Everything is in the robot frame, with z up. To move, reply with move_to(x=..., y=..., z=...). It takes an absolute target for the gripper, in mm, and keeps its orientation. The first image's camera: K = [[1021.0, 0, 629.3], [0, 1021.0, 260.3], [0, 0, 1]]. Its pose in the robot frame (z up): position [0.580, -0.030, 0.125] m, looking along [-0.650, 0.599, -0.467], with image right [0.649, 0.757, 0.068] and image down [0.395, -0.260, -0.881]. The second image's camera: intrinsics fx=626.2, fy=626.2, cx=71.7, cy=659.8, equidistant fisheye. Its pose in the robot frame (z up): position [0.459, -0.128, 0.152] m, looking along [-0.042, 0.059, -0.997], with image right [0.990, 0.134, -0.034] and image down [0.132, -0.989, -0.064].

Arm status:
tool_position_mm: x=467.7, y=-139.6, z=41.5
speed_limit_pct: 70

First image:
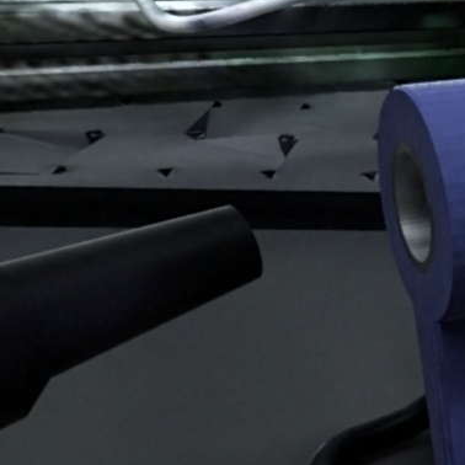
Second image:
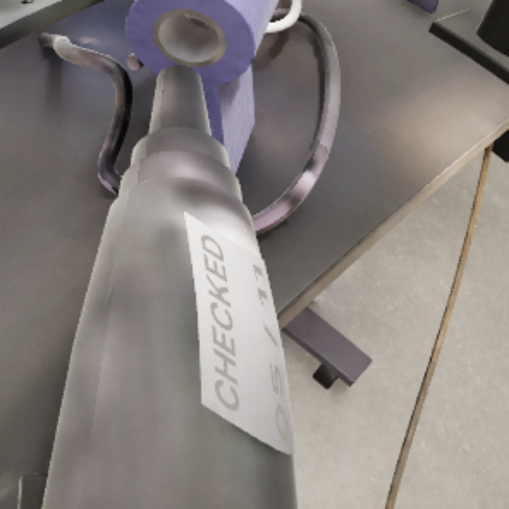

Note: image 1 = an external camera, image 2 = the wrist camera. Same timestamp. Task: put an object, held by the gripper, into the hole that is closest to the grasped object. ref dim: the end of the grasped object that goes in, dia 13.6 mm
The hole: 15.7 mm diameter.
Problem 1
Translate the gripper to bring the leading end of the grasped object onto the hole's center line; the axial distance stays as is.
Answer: move_to(x=464.6, y=-138.9, z=41.3)
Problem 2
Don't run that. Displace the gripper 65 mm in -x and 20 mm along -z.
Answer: move_to(x=402.7, y=-139.6, z=21.5)
